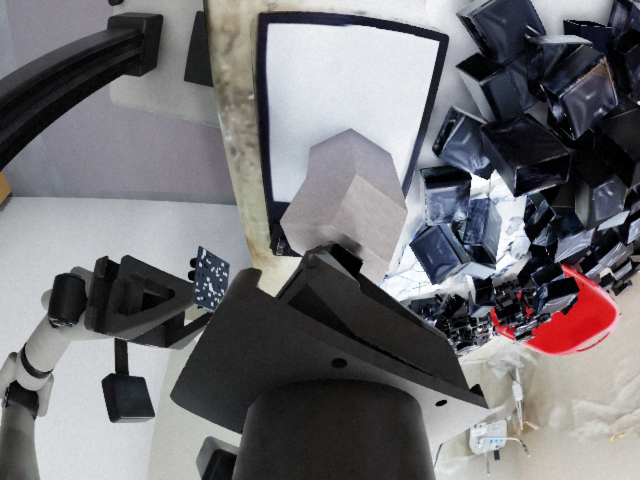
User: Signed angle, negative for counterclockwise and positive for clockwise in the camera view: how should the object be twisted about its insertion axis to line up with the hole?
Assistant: -7°

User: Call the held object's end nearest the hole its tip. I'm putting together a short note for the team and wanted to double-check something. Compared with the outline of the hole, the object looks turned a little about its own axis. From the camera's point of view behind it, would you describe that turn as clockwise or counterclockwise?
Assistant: Clockwise
